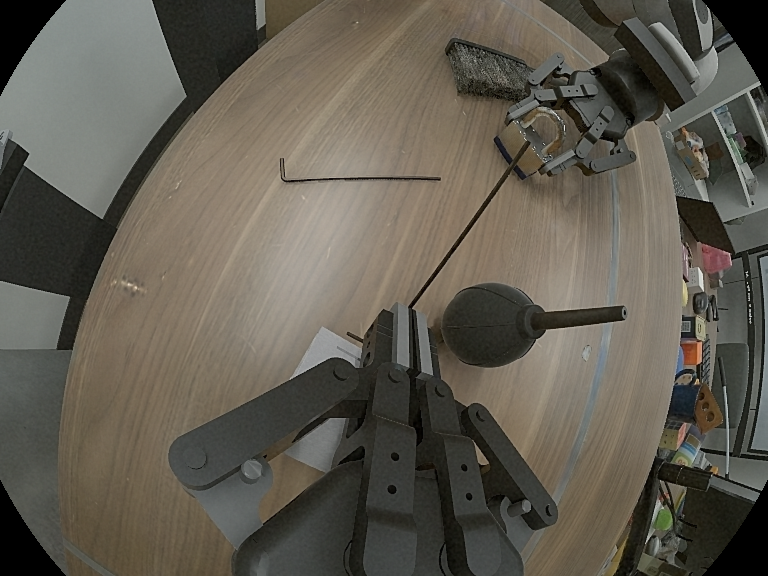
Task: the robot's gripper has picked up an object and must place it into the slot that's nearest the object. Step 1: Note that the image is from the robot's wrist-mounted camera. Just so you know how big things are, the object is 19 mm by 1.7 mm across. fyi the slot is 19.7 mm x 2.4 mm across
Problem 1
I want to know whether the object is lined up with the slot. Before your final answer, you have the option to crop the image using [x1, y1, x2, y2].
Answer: [300, 230, 500, 430]
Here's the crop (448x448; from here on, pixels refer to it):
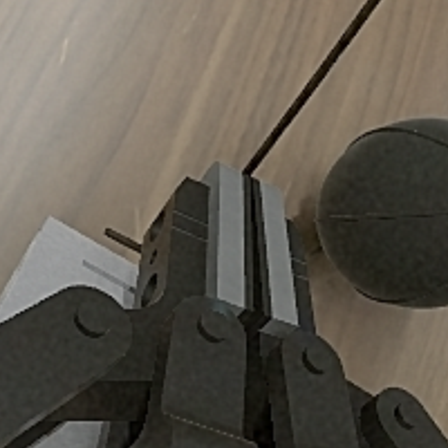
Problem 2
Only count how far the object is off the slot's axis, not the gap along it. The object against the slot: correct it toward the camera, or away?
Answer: toward the camera
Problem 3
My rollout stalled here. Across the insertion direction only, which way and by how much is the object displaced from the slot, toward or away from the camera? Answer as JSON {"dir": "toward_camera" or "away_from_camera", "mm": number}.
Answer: {"dir": "away_from_camera", "mm": 2}
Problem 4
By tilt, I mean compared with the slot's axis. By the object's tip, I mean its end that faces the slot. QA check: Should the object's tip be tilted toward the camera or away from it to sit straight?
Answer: The tip should be tilted 14° toward the camera.
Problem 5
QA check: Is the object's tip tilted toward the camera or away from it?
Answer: The tip is tilted 14° away from the camera.
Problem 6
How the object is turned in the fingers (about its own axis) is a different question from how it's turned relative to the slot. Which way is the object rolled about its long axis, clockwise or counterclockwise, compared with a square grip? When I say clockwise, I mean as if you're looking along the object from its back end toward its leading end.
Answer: Clockwise
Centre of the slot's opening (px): (119, 283)
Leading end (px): (138, 253)
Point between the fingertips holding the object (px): (223, 226)
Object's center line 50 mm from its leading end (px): (254, 87)
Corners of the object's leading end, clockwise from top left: (103, 232), (175, 267), (174, 272), (101, 237)
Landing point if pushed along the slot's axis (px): (121, 277)
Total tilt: 14 degrees
